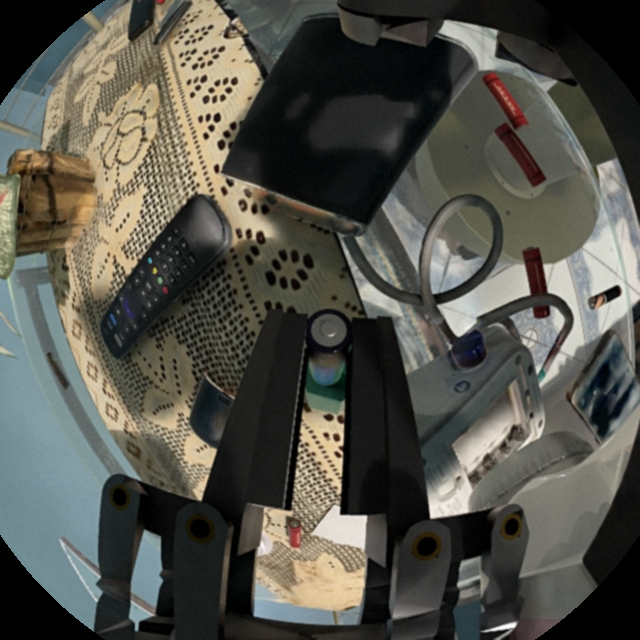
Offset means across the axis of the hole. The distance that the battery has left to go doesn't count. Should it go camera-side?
No.

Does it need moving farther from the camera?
Yes.

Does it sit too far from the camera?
No.

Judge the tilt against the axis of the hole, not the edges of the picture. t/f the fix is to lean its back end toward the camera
false

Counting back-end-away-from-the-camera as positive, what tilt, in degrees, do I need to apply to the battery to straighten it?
7 degrees

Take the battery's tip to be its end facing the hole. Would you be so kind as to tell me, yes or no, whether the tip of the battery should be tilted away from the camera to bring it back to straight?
No

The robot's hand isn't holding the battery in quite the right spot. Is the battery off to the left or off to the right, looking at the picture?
It's off to the left.

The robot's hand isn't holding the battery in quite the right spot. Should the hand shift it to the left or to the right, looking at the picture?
It should shift it to the right.

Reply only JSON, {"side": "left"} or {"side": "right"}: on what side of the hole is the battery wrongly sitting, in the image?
{"side": "left"}
